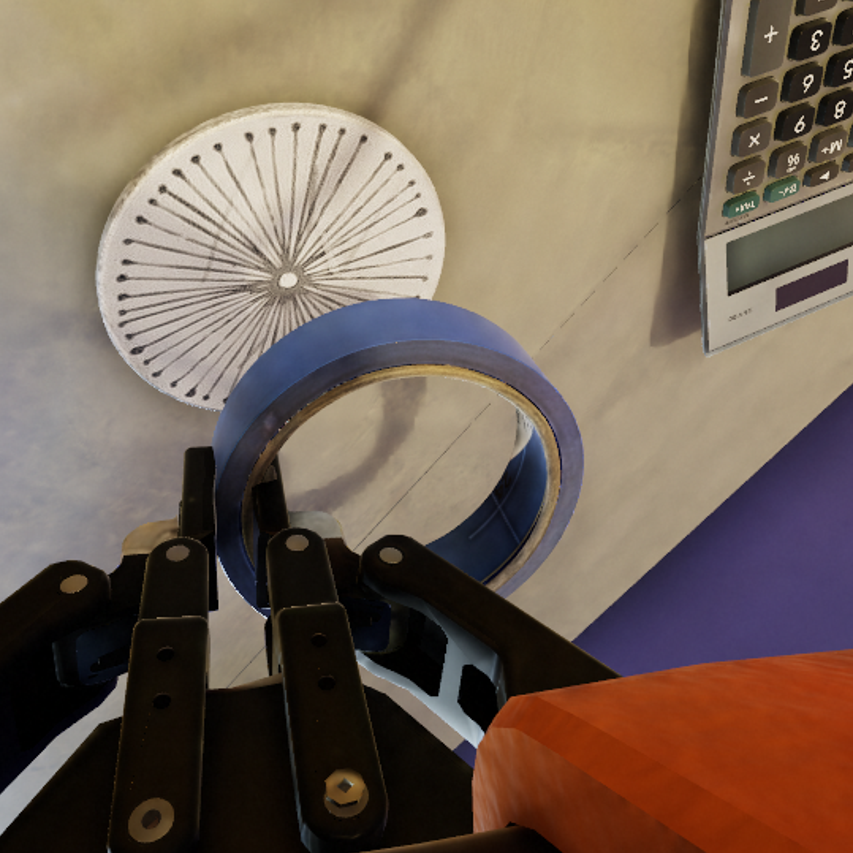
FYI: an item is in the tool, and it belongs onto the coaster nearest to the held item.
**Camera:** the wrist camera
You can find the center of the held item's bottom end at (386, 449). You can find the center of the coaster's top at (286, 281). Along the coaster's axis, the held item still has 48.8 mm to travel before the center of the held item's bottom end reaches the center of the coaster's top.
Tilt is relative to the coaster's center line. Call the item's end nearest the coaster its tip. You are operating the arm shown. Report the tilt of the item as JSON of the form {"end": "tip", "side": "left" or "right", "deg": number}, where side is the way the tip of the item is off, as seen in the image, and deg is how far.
{"end": "tip", "side": "right", "deg": 4.7}
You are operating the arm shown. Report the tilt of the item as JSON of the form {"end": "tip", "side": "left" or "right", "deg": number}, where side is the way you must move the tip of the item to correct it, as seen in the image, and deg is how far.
{"end": "tip", "side": "left", "deg": 4.7}
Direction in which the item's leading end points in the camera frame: [-0.24, -0.44, 0.87]
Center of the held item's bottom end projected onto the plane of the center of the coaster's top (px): (331, 344)
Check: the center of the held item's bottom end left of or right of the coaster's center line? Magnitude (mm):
Right, 3.2 mm
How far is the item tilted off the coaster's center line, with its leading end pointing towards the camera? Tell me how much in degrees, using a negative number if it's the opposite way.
-14.4
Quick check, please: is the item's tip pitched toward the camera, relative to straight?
No
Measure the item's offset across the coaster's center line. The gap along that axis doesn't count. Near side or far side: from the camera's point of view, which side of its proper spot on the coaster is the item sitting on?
Far side
